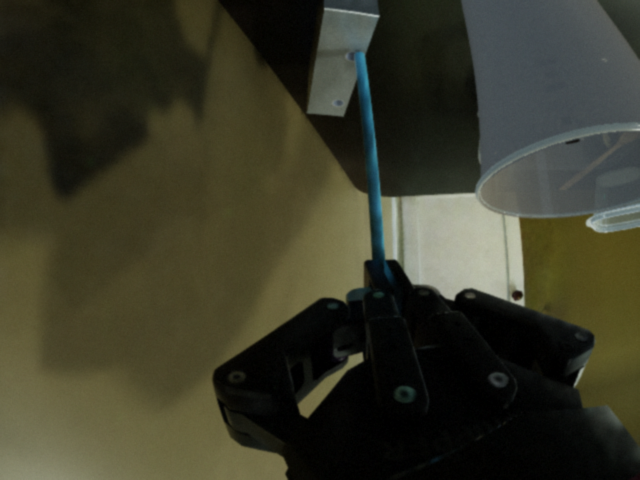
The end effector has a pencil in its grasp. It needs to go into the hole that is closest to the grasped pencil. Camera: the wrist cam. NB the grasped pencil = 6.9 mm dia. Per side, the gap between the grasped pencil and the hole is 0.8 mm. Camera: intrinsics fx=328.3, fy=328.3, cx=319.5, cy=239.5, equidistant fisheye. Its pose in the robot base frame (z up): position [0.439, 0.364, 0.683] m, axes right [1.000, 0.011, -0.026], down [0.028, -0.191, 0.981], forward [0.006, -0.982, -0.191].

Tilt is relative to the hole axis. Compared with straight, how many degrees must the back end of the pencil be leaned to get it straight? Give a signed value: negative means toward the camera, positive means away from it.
-5.1°
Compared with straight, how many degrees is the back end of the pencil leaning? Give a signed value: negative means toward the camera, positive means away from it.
+5.1°
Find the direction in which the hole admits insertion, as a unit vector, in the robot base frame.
[0.00, 0.00, -1.00]
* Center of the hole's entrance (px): [352, 56]
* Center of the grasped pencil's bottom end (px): [359, 54]
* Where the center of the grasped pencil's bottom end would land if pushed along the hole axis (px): [359, 52]
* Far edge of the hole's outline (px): [352, 60]
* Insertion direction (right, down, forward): [0.03, -0.98, 0.19]
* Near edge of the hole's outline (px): [352, 52]
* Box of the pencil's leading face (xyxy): [354, 51, 364, 57]
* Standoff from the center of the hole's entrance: 1.3 mm
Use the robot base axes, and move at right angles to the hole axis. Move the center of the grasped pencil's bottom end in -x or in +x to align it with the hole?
-x
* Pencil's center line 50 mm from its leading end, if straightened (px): [361, 116]
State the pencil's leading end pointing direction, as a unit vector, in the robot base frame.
[-0.07, 0.08, -0.99]
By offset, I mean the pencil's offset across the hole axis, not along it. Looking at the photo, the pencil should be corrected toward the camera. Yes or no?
No
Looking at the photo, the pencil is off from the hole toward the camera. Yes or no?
Yes
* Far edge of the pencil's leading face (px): [359, 57]
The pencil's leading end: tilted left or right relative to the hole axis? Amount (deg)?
Left, 3.5°
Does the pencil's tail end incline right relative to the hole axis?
Yes
